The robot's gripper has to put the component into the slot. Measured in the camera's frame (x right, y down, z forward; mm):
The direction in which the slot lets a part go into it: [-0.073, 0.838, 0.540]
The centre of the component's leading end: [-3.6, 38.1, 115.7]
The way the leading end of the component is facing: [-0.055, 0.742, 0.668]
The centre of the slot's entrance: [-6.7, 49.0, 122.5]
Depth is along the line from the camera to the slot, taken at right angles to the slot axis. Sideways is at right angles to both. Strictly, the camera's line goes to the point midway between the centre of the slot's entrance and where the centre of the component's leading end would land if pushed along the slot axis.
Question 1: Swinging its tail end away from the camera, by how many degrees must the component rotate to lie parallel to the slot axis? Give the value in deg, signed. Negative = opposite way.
+9

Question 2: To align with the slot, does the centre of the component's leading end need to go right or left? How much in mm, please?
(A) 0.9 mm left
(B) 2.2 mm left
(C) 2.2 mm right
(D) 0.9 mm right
B

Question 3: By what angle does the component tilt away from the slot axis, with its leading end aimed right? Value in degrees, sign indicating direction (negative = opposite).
+1

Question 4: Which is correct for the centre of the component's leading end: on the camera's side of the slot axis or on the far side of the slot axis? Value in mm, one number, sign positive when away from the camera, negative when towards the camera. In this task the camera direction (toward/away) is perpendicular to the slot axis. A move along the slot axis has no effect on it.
+0.2
